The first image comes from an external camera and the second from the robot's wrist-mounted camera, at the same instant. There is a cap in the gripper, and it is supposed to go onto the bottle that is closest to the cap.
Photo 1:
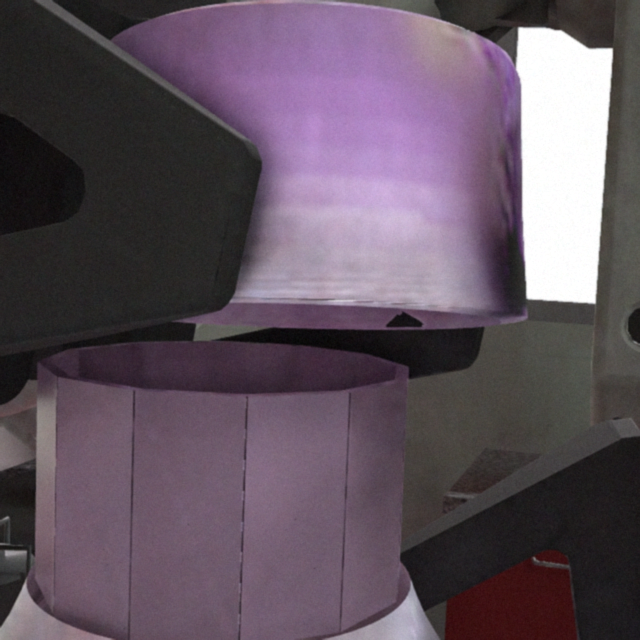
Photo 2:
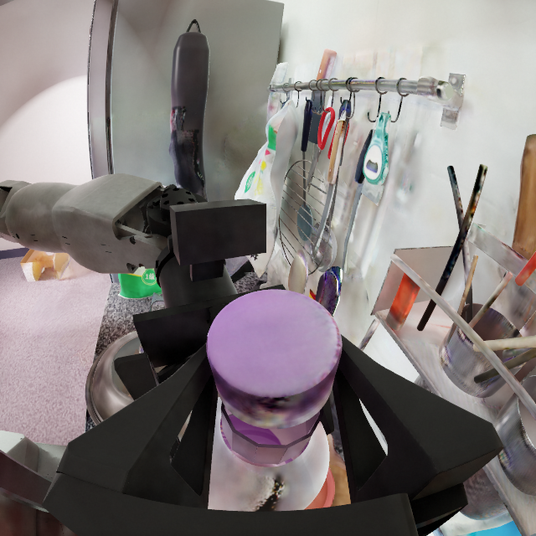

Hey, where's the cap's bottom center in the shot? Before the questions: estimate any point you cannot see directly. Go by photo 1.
(301, 318)
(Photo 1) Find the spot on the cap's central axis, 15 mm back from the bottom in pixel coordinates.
(305, 183)
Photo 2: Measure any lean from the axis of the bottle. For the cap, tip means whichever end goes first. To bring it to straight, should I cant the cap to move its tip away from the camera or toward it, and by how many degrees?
Tip toward the camera, 7°
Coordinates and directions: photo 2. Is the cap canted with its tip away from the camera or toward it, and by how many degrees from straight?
Tip away from the camera, 7°
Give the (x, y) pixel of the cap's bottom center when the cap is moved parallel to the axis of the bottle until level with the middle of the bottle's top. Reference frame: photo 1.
(299, 373)
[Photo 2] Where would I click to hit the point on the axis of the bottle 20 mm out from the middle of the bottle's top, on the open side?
(280, 375)
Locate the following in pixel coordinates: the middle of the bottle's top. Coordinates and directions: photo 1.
(227, 363)
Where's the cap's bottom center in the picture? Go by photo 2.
(274, 373)
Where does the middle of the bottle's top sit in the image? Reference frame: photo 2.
(273, 401)
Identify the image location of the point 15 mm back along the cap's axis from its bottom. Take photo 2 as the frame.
(274, 355)
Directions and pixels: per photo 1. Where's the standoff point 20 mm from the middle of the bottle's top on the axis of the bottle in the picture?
(233, 188)
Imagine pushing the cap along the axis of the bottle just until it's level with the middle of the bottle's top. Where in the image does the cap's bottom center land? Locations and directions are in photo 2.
(272, 381)
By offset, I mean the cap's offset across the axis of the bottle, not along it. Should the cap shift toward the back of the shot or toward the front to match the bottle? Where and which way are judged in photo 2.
Toward the front
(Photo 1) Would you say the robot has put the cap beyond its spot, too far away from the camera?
No
